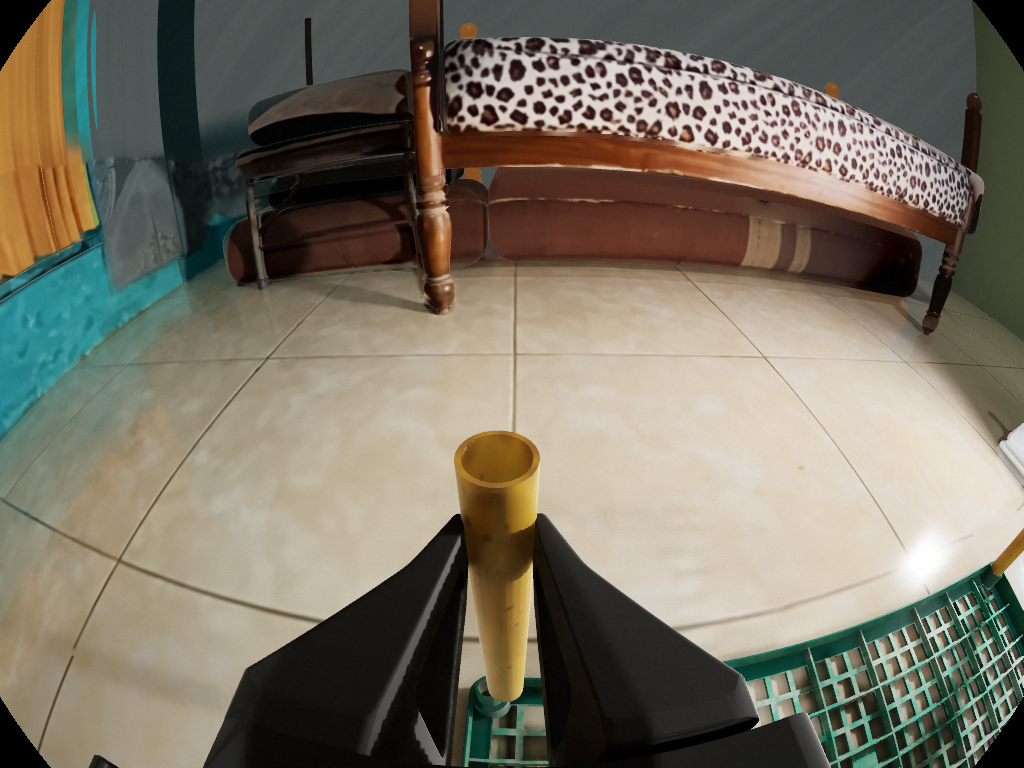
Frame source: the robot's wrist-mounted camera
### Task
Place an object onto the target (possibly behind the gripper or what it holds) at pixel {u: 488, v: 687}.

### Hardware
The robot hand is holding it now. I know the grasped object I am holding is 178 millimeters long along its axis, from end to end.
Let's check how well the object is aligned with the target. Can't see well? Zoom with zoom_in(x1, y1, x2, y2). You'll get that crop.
zoom_in(450, 640, 550, 740)
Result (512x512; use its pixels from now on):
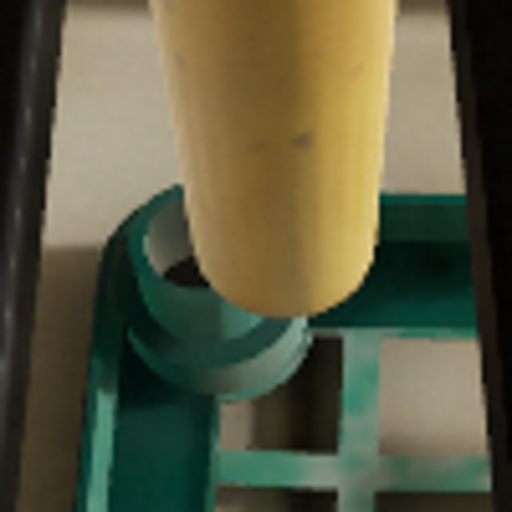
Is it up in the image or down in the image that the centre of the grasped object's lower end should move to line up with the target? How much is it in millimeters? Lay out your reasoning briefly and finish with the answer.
Lower end at (284, 238), target at (197, 242)
Gap along the axis ≈ 10.4 mm
Pushed straight on, it lands at (286, 259)
Its miss has a component of 16.1 px down in the image
Scale that way ≈ 7.86 px/mm
Offset = 16.1 / 7.86 = 2.0 mm
Answer: Up, 2.0 mm
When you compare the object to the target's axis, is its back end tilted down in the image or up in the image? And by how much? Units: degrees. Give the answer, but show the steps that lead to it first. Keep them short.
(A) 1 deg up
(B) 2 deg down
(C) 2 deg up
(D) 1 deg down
Lower end at (284, 238)
50 mm back along its center line: (277, 93)
If it were straight, that would be at (270, 108)
The difference has a component of 15.3 px up in the image
At about 9.9 px/mm, that's 15.3 / 9.9 = 1.5 mm
Its back end leans asin(1.5 / 50) = 2° that way, so its lower end points down in the image
Answer: C
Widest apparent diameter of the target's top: 138 px
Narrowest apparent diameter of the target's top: 121 px
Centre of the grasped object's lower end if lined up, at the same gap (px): (191, 220)
